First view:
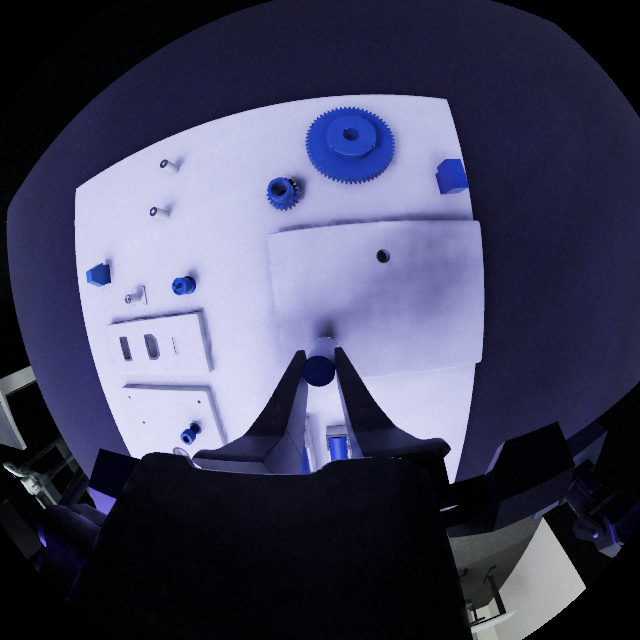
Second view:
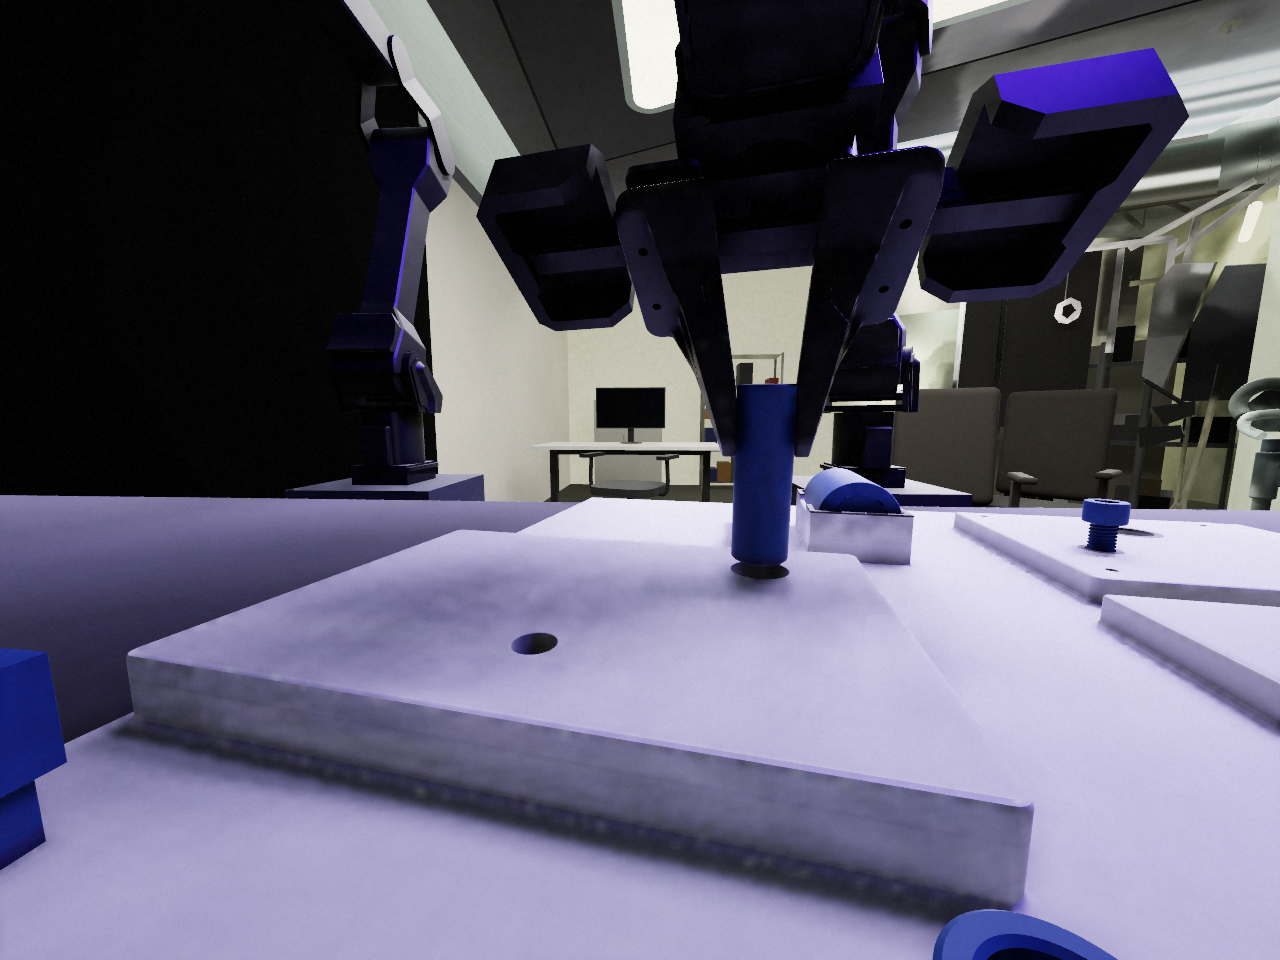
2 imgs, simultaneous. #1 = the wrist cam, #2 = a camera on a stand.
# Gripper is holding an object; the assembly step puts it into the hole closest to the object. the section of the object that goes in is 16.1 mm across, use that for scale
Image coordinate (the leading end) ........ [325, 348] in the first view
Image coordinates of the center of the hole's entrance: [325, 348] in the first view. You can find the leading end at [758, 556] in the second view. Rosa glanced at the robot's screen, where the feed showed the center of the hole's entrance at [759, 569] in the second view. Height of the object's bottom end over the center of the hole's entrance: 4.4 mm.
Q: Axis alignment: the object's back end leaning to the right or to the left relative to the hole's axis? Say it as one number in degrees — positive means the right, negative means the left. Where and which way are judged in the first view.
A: -2
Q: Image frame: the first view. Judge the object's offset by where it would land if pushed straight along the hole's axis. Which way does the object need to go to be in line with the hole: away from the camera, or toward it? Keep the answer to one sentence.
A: It needs to go away from the camera.
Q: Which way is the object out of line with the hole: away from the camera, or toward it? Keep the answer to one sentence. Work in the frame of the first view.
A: It is out of line toward the camera.
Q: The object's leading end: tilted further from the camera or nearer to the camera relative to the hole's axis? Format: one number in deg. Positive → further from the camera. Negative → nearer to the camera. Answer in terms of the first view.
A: 5
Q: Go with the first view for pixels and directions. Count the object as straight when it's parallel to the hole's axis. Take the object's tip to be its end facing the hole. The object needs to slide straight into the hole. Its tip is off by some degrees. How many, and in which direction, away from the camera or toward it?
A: 5 degrees, away from the camera.
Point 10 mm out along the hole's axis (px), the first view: [324, 353]
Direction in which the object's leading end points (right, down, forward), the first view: [0.08, -0.12, 0.99]
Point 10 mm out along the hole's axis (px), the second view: [760, 536]
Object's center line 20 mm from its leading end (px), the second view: [761, 489]
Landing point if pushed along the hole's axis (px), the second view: [758, 570]
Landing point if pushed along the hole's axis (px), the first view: [325, 346]
